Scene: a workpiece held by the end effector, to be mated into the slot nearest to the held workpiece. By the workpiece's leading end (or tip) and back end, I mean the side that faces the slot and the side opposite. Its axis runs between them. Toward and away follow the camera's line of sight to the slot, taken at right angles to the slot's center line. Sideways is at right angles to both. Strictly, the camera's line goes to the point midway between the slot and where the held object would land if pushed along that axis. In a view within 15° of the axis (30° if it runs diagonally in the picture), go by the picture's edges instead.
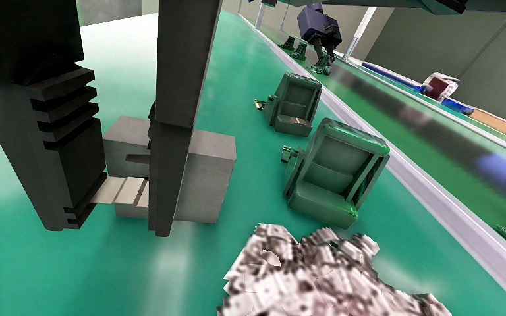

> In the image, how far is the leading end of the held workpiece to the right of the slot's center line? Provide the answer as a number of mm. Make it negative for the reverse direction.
-2
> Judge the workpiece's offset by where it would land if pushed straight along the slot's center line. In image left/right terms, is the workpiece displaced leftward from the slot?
Yes
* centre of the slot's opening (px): (152, 160)
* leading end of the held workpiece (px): (134, 180)
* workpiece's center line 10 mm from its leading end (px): (121, 205)
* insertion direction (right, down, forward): [-0.11, -0.62, 0.78]
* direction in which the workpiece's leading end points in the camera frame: [-0.11, -0.63, 0.77]
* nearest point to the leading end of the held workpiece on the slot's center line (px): (142, 182)
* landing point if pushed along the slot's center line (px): (145, 158)
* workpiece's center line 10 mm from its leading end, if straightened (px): (121, 205)
